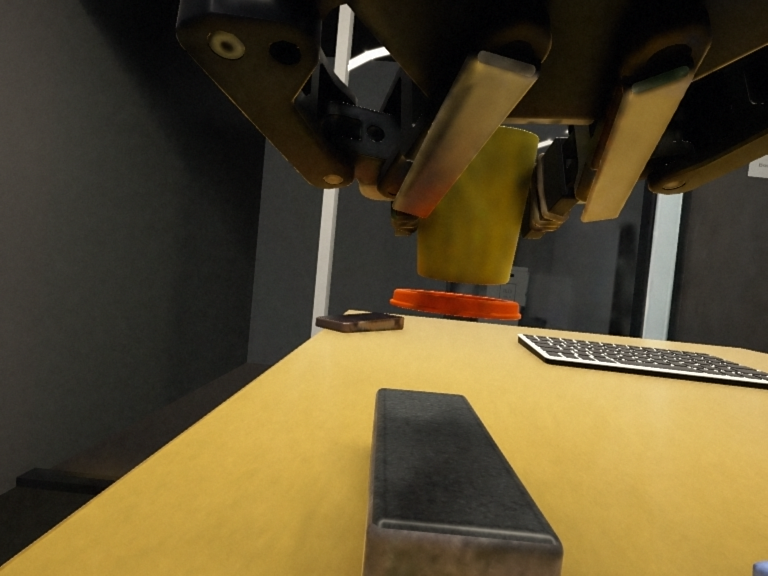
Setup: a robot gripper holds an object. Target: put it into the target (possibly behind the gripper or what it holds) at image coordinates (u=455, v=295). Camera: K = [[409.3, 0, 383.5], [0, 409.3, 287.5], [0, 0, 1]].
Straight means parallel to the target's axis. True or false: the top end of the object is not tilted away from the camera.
True

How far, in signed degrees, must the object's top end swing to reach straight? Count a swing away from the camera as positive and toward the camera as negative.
+6.9°

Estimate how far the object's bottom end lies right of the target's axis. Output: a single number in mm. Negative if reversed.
1.9

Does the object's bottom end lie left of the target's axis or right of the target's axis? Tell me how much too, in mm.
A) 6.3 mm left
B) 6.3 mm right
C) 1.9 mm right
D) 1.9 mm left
C
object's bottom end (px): (462, 277)
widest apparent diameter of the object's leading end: 92 px
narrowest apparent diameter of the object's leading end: 10 px
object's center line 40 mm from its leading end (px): (472, 175)
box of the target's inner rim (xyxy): [407, 290, 505, 301]
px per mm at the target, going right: 2.5
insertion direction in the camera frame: [-0.09, 0.99, 0.03]
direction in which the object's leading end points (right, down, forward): [-0.08, 0.99, 0.15]
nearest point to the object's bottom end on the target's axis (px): (457, 277)
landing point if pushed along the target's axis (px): (460, 296)
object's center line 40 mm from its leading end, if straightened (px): (472, 178)
